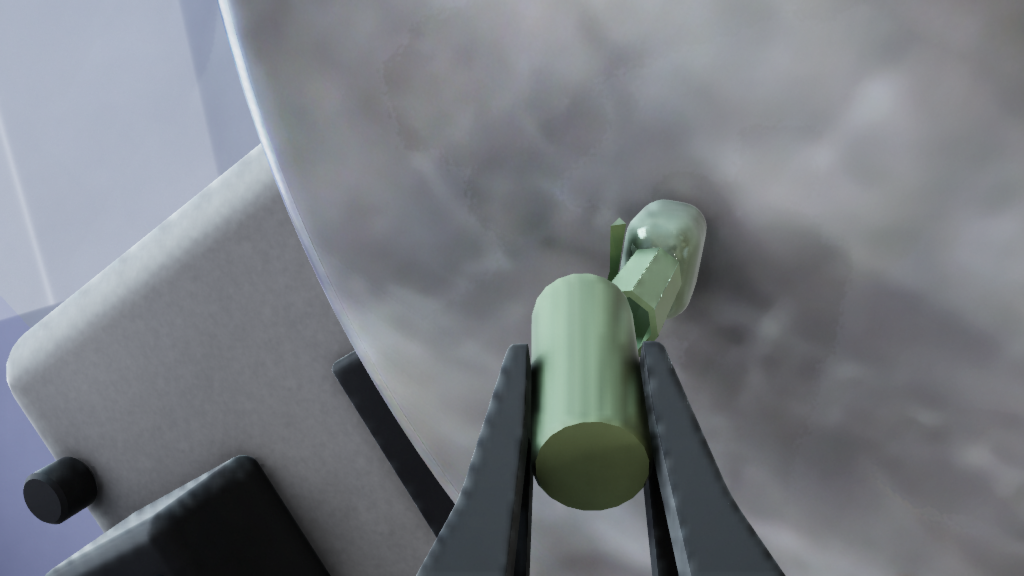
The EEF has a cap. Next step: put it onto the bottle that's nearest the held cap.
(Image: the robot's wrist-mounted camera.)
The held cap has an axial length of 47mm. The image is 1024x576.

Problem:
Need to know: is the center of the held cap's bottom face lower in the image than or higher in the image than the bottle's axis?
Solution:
Higher
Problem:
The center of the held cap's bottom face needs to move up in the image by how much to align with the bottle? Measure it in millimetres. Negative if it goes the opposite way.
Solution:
-3.4
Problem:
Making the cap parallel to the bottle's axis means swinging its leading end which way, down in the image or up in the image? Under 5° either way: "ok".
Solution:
Down
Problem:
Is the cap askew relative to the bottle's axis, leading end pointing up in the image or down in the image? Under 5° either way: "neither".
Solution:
Up
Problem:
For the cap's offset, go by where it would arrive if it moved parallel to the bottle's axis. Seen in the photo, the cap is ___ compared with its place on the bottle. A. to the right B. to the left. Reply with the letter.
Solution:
B
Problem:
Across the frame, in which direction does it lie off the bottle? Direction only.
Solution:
left
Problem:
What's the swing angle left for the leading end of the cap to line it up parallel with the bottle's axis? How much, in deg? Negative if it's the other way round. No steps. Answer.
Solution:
-15
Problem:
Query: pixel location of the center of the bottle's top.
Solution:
(621, 325)
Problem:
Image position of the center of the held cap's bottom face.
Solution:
(581, 317)
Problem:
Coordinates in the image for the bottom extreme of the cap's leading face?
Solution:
(580, 359)
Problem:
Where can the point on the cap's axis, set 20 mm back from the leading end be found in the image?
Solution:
(585, 370)
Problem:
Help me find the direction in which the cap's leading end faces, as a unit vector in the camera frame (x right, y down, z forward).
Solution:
[0.05, -0.45, 0.89]
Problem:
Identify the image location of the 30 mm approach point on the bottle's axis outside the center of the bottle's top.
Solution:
(590, 377)
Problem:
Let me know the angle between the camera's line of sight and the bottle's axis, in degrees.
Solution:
21
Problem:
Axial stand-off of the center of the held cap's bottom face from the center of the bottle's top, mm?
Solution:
7.5 mm
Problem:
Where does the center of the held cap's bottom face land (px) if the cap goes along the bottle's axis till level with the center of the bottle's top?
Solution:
(589, 307)
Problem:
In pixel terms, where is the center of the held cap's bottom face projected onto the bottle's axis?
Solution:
(614, 336)
